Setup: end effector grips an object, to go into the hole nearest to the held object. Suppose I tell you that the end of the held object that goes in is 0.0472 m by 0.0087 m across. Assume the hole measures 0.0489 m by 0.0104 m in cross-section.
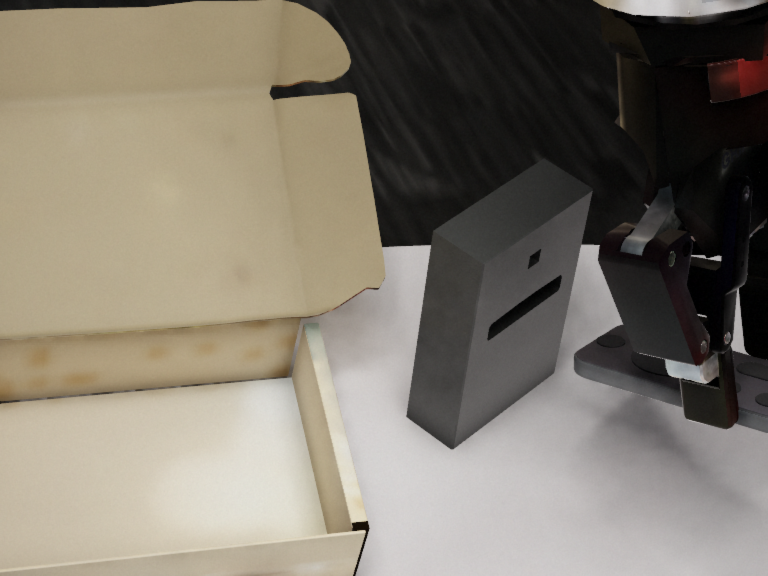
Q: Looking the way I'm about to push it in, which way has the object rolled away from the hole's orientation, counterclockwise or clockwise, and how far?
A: Clockwise, 11°.
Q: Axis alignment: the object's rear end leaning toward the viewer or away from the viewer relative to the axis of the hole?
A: toward
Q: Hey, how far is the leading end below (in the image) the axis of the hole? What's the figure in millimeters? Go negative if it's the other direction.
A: -3
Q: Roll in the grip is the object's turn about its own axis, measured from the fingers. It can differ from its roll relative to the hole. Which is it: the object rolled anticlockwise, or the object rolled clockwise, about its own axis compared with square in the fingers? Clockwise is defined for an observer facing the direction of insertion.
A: clockwise
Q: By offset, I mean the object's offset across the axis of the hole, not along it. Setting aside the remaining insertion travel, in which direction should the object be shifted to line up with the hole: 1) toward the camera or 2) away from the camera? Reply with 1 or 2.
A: 1
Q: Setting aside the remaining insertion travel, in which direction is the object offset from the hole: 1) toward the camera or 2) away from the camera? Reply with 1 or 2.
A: 2
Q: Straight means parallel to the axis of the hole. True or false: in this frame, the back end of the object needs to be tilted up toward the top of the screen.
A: False
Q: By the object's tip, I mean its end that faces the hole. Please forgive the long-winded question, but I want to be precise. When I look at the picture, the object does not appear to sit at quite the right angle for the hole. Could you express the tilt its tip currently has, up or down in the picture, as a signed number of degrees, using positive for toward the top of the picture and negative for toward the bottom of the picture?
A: -15°
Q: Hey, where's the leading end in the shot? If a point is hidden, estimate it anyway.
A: [594, 345]
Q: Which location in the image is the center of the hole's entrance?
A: [525, 306]
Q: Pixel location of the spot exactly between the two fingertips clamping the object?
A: [744, 391]
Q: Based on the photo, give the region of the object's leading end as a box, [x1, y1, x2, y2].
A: [570, 322, 618, 370]
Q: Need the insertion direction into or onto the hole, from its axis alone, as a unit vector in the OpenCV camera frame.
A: [-0.73, -0.51, 0.46]
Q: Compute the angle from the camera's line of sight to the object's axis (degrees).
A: 62 deg
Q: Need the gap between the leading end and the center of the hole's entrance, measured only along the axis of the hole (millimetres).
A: 34 mm
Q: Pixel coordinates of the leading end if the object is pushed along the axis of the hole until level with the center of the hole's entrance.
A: [533, 305]
